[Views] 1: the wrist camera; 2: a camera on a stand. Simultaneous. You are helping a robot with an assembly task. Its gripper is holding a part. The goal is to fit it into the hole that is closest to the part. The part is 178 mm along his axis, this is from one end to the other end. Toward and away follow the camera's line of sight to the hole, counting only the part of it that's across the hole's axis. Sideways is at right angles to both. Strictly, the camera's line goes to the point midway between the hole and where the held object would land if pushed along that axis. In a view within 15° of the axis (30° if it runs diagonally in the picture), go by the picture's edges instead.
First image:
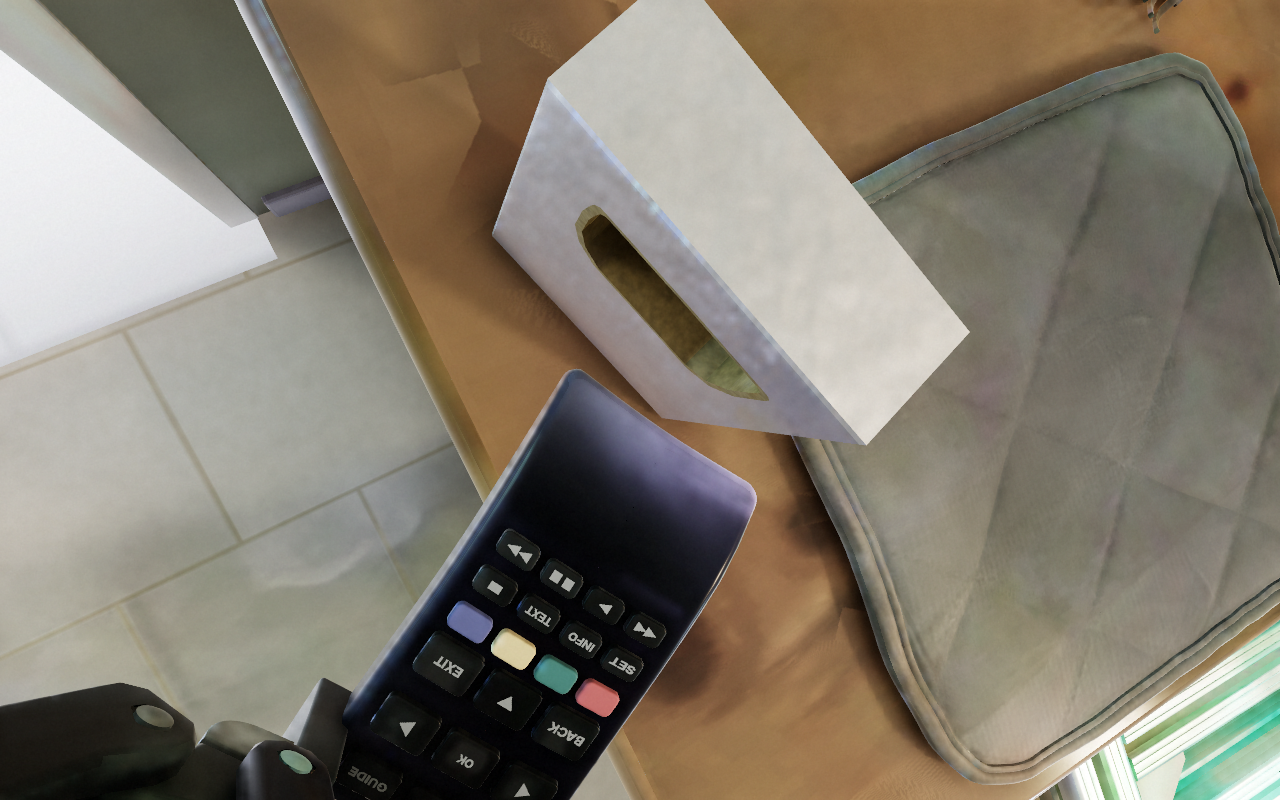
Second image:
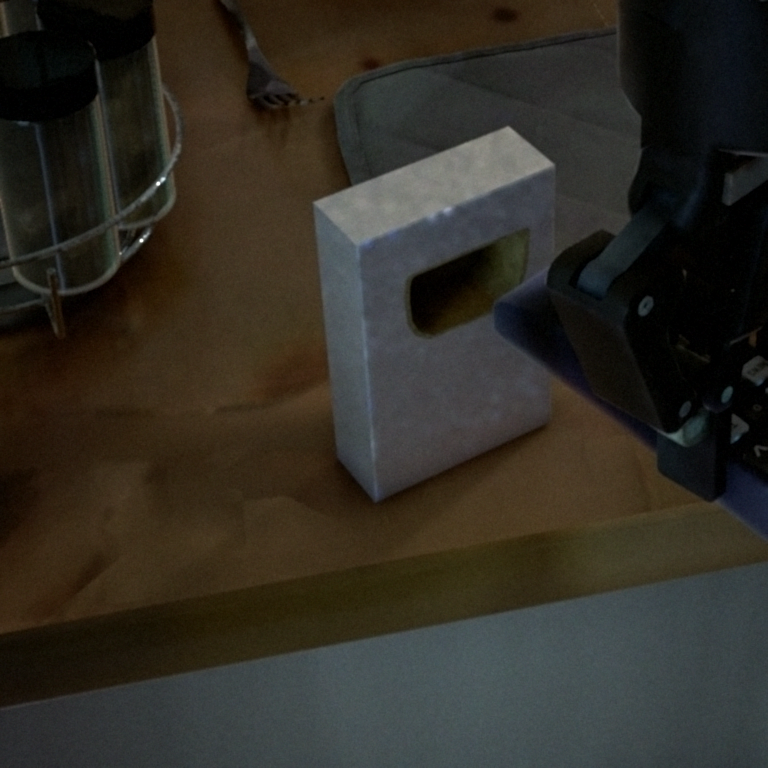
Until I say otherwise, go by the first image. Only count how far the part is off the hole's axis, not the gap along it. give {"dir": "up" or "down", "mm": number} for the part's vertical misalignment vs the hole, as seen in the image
{"dir": "down", "mm": 16.3}

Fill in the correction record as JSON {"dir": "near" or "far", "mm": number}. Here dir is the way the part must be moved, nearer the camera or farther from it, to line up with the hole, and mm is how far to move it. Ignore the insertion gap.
{"dir": "far", "mm": 1.9}

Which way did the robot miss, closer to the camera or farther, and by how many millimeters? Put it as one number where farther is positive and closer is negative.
-1.9 mm

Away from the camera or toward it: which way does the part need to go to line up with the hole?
away

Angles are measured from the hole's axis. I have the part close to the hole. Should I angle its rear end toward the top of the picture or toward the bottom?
Top

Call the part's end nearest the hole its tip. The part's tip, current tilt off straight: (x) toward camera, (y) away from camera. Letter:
x

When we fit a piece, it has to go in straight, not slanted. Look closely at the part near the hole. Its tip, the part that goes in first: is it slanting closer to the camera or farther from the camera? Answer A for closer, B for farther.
A
